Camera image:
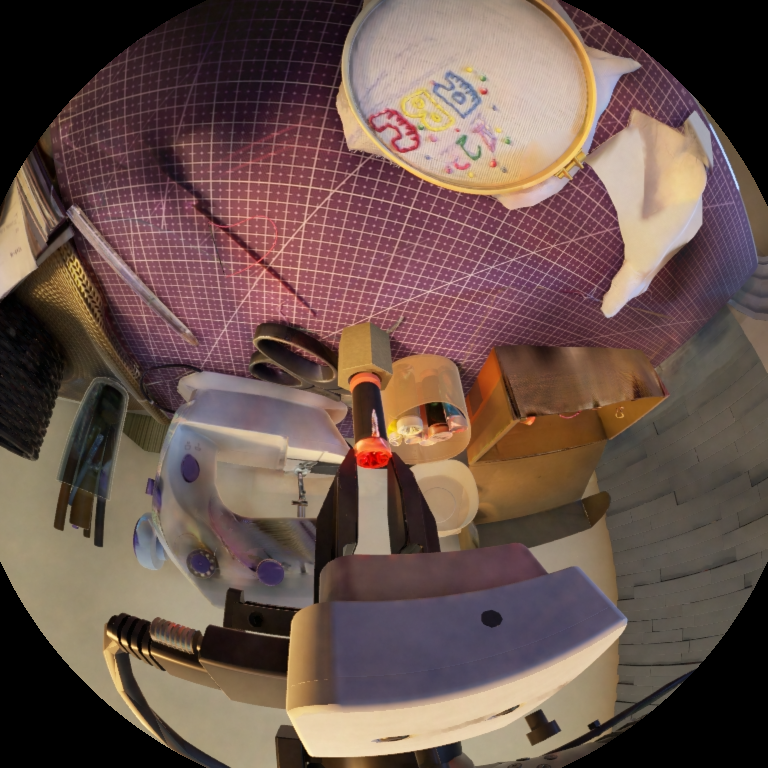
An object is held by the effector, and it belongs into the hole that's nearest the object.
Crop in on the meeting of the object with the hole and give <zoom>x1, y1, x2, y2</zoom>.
<zoom>260, 340, 440, 520</zoom>
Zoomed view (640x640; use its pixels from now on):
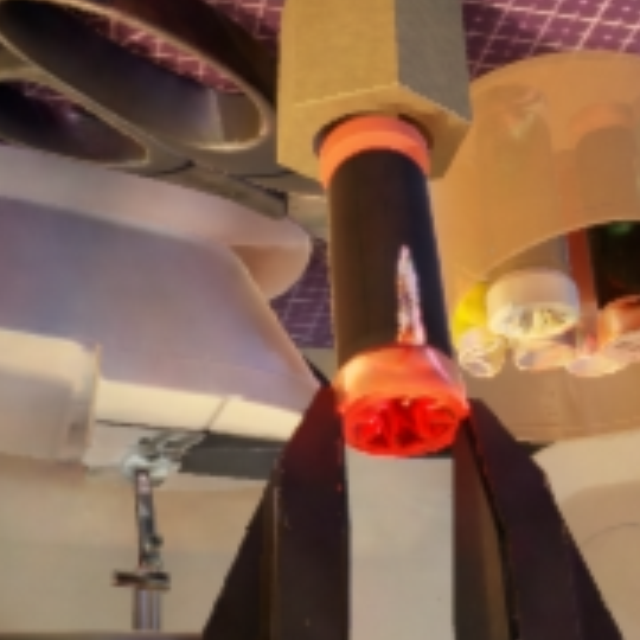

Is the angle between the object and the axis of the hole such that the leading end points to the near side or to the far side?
Far side

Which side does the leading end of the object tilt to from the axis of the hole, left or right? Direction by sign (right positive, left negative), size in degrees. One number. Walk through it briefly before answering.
Leading end at (374, 155)
50 mm back along its center line: (398, 396)
If it were straight, that would be at (386, 432)
The difference has a component of 13.4 px right
At about 6.79 px/mm, that's 13.4 / 6.79 = 2.0 mm
Its back end leans asin(2.0 / 50) = 2° that way, so its leading end points left
Final answer: -2

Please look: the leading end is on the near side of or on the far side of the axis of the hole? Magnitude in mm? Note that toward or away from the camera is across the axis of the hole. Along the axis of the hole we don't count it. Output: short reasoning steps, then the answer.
Leading end at (374, 155), hole at (373, 145)
Gap along the axis ≈ 6.7 mm
Pushed straight in, it lands at (372, 124)
Its miss has a component of 21.0 px to the near side
Scale that way ≈ 3.06 px/mm
Offset = 21.0 / 3.06 = 6.9 mm
Final answer: Near side, 6.9 mm

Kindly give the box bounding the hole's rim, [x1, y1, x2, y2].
[312, 110, 433, 176]

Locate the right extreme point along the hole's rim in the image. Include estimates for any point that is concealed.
(433, 142)

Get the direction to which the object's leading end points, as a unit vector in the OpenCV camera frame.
[-0.11, -0.69, 0.72]
